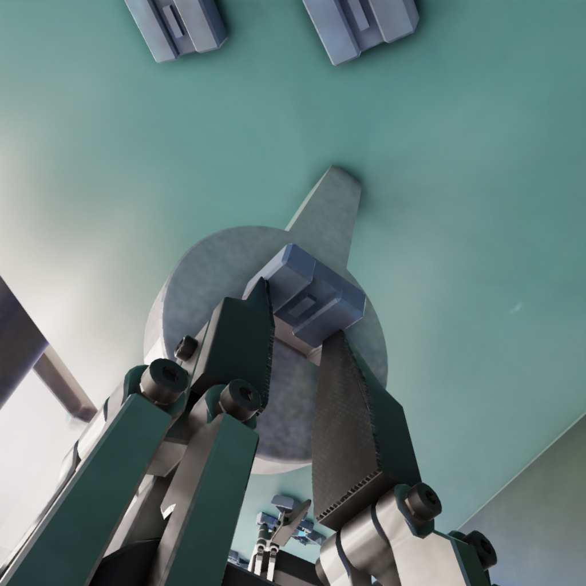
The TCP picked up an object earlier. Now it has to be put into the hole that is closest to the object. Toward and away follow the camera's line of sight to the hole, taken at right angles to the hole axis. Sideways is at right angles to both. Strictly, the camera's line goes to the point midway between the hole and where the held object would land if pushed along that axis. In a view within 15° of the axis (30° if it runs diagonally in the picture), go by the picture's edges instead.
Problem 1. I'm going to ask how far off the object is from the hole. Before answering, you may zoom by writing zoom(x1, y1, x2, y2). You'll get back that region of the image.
zoom(170, 190, 370, 390)
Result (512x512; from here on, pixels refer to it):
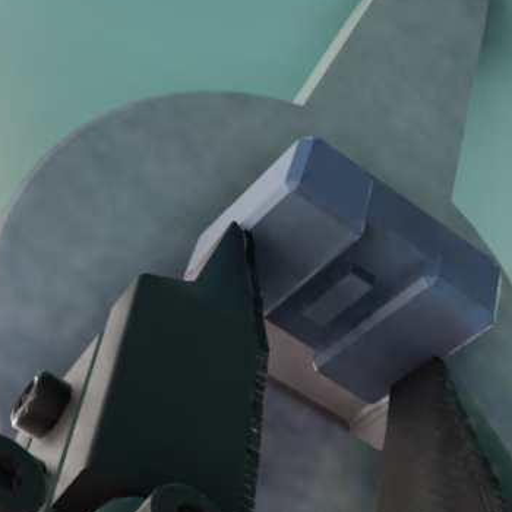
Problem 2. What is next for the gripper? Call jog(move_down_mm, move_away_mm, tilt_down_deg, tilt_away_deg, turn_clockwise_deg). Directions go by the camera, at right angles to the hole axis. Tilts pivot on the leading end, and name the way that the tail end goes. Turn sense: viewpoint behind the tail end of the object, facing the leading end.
jog(4.7, -0.3, -2, -9, 2)
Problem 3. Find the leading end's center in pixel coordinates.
[286, 322]
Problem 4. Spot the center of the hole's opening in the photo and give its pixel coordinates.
[298, 361]
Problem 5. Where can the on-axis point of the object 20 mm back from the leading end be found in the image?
[383, 242]
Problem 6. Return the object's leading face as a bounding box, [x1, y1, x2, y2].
[175, 231, 385, 411]
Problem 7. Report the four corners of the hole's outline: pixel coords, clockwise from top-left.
[210, 269], [407, 387], [386, 454], [179, 334]
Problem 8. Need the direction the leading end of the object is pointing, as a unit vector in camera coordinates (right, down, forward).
[-0.57, 0.48, 0.67]
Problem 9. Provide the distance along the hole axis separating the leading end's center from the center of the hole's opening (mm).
3 mm
